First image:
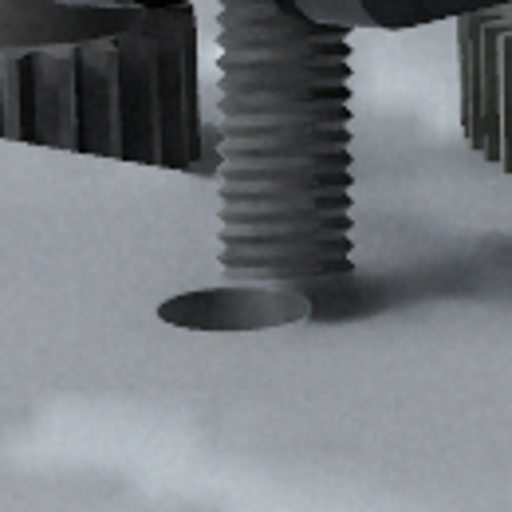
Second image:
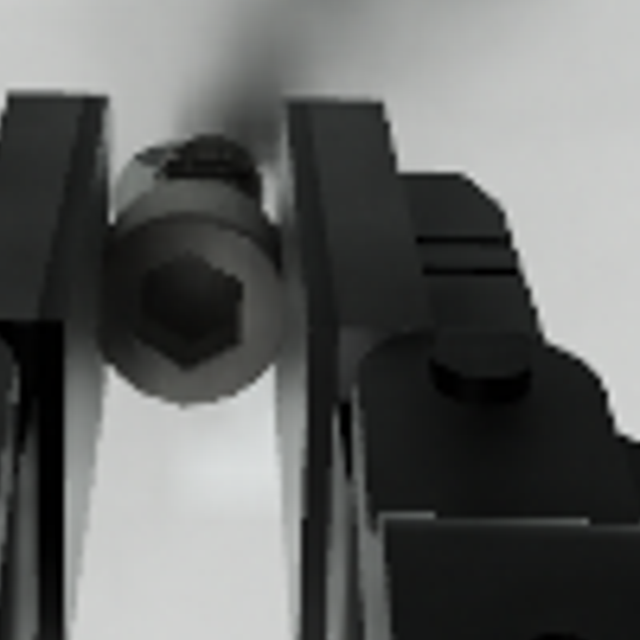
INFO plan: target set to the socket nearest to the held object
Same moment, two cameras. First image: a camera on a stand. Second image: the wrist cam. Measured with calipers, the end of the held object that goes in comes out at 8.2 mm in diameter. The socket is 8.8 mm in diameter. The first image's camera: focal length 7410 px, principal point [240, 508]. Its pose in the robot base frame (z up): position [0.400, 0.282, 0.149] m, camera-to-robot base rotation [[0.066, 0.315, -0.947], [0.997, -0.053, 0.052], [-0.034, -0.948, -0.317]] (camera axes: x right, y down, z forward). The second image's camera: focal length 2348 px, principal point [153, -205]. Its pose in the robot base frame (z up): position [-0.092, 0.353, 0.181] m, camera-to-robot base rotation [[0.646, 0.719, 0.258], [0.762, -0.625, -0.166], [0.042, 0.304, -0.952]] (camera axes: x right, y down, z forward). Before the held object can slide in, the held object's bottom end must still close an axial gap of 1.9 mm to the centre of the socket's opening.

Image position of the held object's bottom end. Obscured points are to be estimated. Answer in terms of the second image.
[209, 187]
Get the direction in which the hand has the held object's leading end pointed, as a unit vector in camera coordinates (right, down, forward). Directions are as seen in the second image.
[0.07, -0.11, 0.99]
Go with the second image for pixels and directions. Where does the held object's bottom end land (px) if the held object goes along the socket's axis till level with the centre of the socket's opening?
[207, 175]
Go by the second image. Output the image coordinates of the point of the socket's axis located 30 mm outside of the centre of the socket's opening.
[197, 416]
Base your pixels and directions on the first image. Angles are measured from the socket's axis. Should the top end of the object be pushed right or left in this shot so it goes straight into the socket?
Left.
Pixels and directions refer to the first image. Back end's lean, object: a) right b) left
a
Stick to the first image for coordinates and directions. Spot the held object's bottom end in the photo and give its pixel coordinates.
[285, 275]
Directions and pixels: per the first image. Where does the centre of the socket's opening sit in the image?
[234, 307]
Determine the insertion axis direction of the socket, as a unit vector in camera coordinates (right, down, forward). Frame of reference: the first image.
[0.03, 0.95, 0.32]
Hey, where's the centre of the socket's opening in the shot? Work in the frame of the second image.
[173, 197]
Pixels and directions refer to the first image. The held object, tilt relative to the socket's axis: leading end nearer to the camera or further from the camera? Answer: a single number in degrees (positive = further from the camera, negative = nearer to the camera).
-13
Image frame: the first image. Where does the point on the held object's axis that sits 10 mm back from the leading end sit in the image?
[284, 107]
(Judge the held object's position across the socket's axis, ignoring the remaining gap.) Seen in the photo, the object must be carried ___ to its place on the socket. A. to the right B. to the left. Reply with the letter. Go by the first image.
B
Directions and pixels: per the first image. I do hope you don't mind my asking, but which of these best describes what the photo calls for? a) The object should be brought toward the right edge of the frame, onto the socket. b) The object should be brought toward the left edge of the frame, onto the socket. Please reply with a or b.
b
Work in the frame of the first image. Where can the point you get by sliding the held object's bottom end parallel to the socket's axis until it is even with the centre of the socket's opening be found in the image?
[286, 306]
